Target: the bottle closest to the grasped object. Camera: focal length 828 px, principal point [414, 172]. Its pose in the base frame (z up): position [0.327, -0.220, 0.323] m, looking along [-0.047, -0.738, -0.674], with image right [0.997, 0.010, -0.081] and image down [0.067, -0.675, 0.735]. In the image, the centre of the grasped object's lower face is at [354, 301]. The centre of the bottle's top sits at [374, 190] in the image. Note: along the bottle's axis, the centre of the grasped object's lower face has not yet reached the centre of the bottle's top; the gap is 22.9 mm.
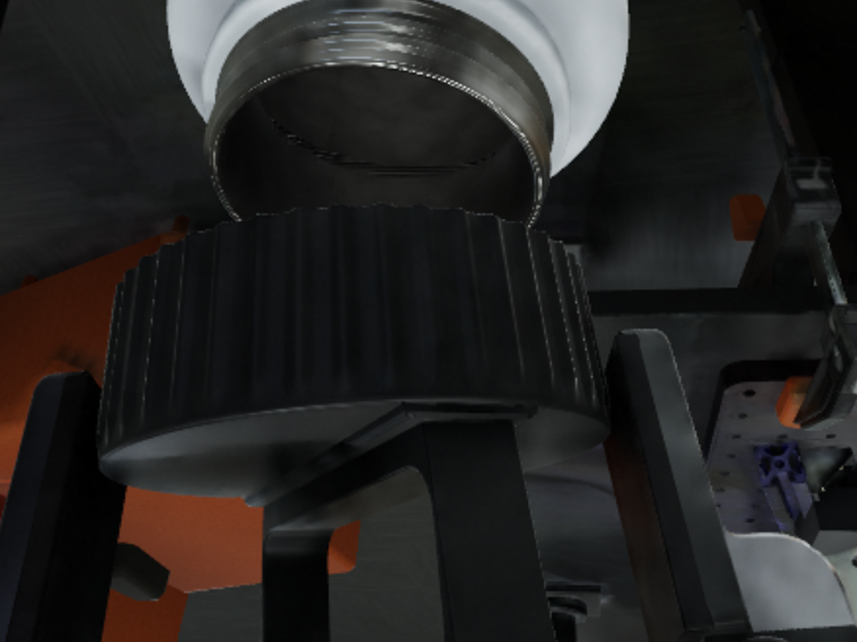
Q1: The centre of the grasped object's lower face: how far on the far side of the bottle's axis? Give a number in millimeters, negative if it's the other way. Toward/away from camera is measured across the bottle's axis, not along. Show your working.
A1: Leading end at [354, 301], bottle at [374, 190]
Gap along the axis ≈ 22.9 mm
Pushed straight on, it lands at [371, 188]
Its miss has a component of 2.0 px to the near side
Scale that way ≈ 3.85 px/mm
Offset = 2.0 / 3.85 = 0.5 mm
Answer: -0.5
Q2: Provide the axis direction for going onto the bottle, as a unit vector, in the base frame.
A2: [0.00, 0.00, -1.00]
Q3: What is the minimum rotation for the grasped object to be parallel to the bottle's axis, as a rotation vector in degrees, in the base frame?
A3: [-14, -9, 0]
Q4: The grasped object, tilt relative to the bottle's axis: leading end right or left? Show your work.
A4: Leading end at [354, 301]
30 mm back along its center line: [363, 514]
If it were straight, that would be at [323, 500]
The difference has a component of 42.5 px right
At about 7.68 px/mm, that's 42.5 / 7.68 = 5.5 mm
Its tail end leans asin(5.5 / 30) = 11° that way, so its leading end points left
Answer: left
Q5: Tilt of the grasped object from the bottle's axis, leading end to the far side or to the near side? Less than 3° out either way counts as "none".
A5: near side
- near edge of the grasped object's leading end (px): [381, 199]
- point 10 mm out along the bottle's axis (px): [367, 236]
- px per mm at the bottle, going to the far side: 3.8
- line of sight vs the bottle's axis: 49°
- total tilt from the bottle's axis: 17°
